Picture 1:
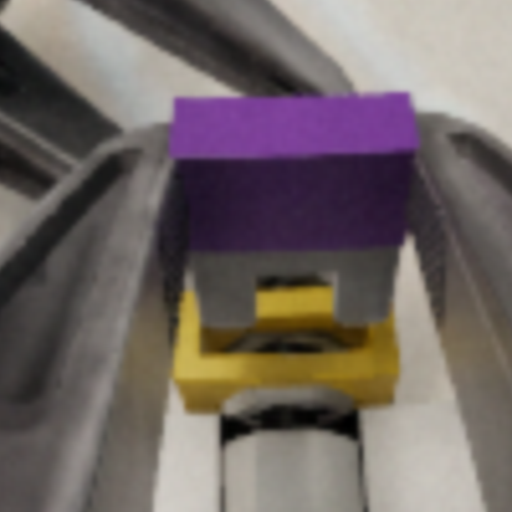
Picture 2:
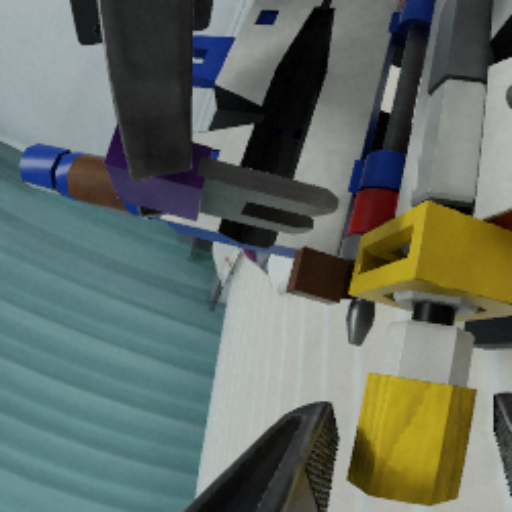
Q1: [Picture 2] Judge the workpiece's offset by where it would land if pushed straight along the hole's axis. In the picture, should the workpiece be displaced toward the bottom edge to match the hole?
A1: Yes

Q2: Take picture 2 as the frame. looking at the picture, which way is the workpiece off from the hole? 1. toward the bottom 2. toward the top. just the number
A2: 2

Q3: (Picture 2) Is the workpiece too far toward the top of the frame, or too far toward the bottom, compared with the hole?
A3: Too far toward the top

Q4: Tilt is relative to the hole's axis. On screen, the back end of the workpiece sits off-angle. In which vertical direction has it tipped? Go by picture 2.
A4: Down

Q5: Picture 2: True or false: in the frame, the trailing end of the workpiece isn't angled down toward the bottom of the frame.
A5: False

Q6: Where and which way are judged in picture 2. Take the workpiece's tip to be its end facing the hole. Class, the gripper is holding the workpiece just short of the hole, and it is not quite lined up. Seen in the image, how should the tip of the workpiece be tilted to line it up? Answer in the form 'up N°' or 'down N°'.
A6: down 6°

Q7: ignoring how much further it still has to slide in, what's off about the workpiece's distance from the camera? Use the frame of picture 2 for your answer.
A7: it's too far

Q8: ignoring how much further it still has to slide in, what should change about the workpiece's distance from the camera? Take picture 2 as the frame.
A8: make it closer
